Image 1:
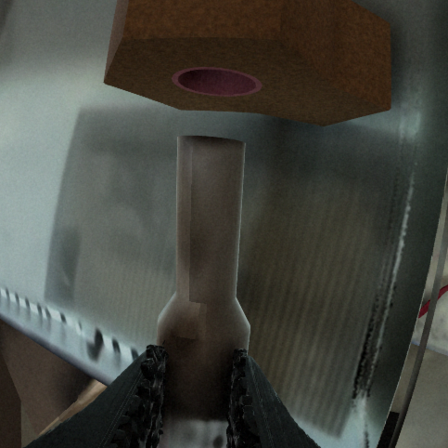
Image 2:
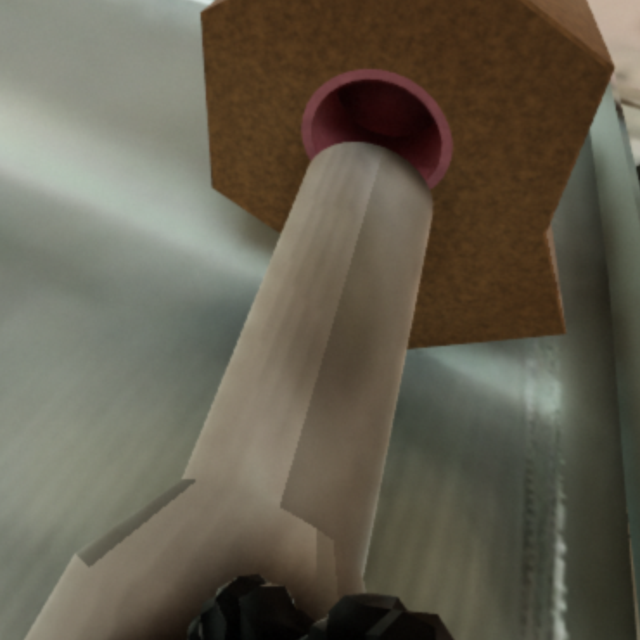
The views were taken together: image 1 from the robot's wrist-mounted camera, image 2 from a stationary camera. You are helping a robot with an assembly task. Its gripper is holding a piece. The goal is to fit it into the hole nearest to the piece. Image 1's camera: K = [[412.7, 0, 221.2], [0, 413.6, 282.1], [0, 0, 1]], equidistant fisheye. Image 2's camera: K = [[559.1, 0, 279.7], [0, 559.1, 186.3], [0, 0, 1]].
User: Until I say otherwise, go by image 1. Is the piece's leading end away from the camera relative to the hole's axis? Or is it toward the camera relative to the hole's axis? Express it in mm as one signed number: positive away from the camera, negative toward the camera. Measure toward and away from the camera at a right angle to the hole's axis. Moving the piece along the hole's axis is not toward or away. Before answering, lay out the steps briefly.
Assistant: Image 1: leading end at (211, 138), hole at (216, 82)
Image 2: leading end at (368, 195), hole at (375, 140)
Let g be the gap along the axis, d the offset away from image 1's camera, and s the offset to the right in image 1
s ≈ 0.0 mm
In image 1 it looks 13.9 mm out along the axis: 0.94 g + 0.34 d = 13.9
In image 2 it looks 1.0 mm across the axis (right is positive): -0.54 d + 0.84 s = 1.0
Solving: g = 15.5 mm, d = -1.9 mm
Answer: -1.9
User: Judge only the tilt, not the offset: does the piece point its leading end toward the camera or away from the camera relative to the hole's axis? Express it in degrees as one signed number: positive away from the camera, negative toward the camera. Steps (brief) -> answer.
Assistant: Leading end at (211, 138)
50 mm back along its center line: (195, 333)
If it were straight, that would be at (195, 339)
The difference has a component of 4.5 px away from the camera
At about 1.02 px/mm, that's 4.5 / 1.02 = 4.4 mm
Its back end leans asin(4.4 / 50) = 5° that way, so its leading end points toward the camera
Answer: -5
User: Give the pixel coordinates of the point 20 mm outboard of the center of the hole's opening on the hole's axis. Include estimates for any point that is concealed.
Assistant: (210, 157)
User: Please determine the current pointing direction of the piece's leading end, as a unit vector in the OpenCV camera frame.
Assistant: [0.09, -0.97, -0.22]
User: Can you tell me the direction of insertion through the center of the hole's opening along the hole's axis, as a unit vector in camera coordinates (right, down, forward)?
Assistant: [0.08, -0.99, -0.13]
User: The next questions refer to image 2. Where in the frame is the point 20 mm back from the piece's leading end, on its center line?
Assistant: (321, 322)
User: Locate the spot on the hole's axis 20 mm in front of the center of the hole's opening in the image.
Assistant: (350, 225)
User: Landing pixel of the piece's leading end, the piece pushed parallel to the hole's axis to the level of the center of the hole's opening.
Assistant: (385, 133)
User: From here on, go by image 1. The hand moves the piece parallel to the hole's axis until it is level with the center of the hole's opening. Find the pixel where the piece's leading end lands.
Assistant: (217, 80)
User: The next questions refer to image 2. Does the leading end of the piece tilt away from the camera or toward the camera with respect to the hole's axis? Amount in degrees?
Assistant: toward, 4 deg
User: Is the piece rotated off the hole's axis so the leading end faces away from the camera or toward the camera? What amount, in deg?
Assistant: toward, 4 deg
